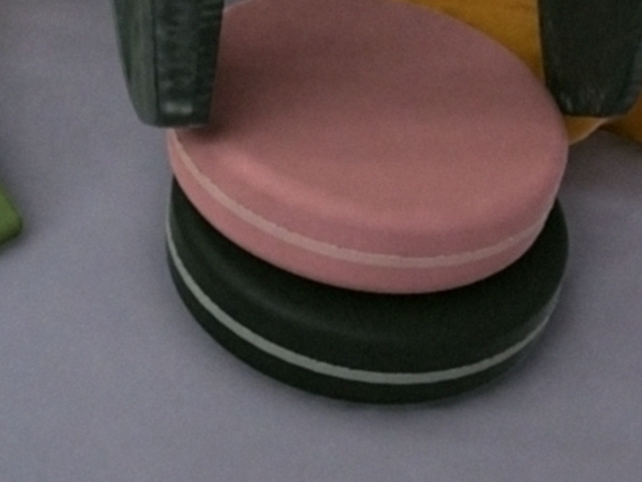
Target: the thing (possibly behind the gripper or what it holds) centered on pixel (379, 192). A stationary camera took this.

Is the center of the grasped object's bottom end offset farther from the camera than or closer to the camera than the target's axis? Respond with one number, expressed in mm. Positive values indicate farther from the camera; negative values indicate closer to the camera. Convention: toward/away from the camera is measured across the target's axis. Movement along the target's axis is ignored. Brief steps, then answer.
Leading end at (361, 166), target at (379, 192)
Gap along the axis ≈ 1.9 mm
Pushed straight on, it lands at (358, 178)
Its miss has a component of 8.3 px farther from the camera
Scale that way ≈ 5.33 px/mm
Offset = 8.3 / 5.33 = 1.6 mm
So: 1.6
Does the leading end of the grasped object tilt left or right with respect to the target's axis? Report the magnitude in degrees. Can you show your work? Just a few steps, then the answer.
Leading end at (361, 166)
10 mm back along its center line: (378, 96)
If it were straight, that would be at (377, 96)
The difference has a component of 1.4 px right
At about 9.03 px/mm, that's 1.4 / 9.03 = 0.2 mm
Its tail end leans asin(0.2 / 10) = 1° that way, so its leading end points left
So: left, 1 degree
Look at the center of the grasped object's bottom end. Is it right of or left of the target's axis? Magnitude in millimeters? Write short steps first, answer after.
Leading end at (361, 166), target at (379, 192)
Gap along the axis ≈ 1.9 mm
Pushed straight on, it lands at (358, 178)
Its miss has a component of 23.5 px left
Scale that way ≈ 8.6 px/mm
Offset = 23.5 / 8.6 = 2.7 mm
So: left, 2.7 mm
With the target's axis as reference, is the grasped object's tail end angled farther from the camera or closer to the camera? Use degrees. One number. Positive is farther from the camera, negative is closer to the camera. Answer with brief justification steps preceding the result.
Leading end at (361, 166)
10 mm back along its center line: (378, 96)
If it were straight, that would be at (377, 96)
The difference has a component of 0.8 px farther from the camera
At about 5.09 px/mm, that's 0.8 / 5.09 = 0.2 mm
Its tail end leans asin(0.2 / 10) = 1° that way, so its leading end points closer to the camera
So: 1
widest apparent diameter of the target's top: 404 px
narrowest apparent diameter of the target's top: 249 px
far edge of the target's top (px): (403, 83)
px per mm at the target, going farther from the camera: 5.4
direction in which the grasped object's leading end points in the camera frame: [-0.25, 0.76, 0.60]
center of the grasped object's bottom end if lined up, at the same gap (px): (382, 179)
